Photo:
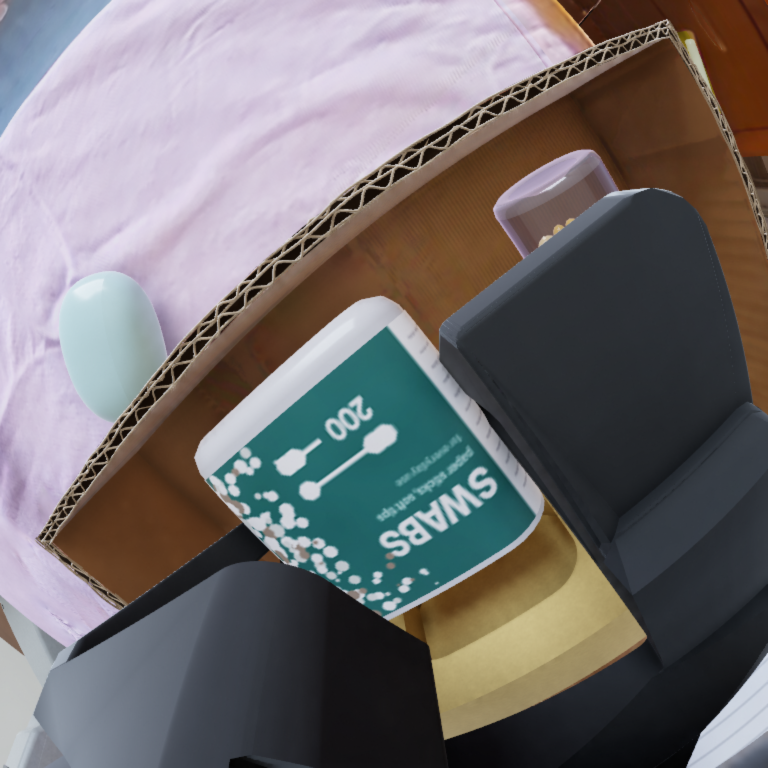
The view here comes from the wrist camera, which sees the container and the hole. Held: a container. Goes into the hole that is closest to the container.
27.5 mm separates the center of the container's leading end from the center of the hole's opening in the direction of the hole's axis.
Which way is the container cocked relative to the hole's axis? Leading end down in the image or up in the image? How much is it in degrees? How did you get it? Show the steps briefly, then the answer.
Leading end at (438, 543)
50 mm back along its center line: (317, 409)
If it were straight, that would be at (308, 428)
The difference has a component of 21.6 px up in the image
At about 4.23 px/mm, that's 21.6 / 4.23 = 5.1 mm
Its tail end leans asin(5.1 / 50) = 6° that way, so its leading end points down in the image
So: Down, 6°
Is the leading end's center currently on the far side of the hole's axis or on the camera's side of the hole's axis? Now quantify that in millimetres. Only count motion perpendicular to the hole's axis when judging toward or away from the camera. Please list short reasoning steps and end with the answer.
Leading end at (438, 543), hole at (480, 578)
Gap along the axis ≈ 27.5 mm
Pushed straight in, it lands at (486, 582)
Its miss has a component of 7.6 px towards the camera
Scale that way ≈ 2.26 px/mm
Offset = 7.6 / 2.26 = 3.4 mm
So: Camera's side, 3.4 mm
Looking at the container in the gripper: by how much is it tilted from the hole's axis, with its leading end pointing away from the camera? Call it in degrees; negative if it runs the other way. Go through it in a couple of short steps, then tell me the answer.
If it were straight, the container would be seen about 49° from end-on
It's seen about 60° from end-on
Its tail end leans 60 - 49 = 11° away from the camera, so its leading end points towards the camera
So: -11
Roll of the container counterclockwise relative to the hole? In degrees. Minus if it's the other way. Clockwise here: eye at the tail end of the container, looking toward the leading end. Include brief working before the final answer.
Across its leading end, its midline runs from (354, 591) to (532, 479)
Matched to the hole, that would run from (354, 593) to (532, 478)
So it's rolled about 2° clockwise
So: -2
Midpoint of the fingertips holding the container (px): (369, 451)
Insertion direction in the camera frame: [0.64, 0.69, 0.33]
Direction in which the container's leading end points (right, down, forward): [0.63, 0.76, 0.12]
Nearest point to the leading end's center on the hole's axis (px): (432, 539)
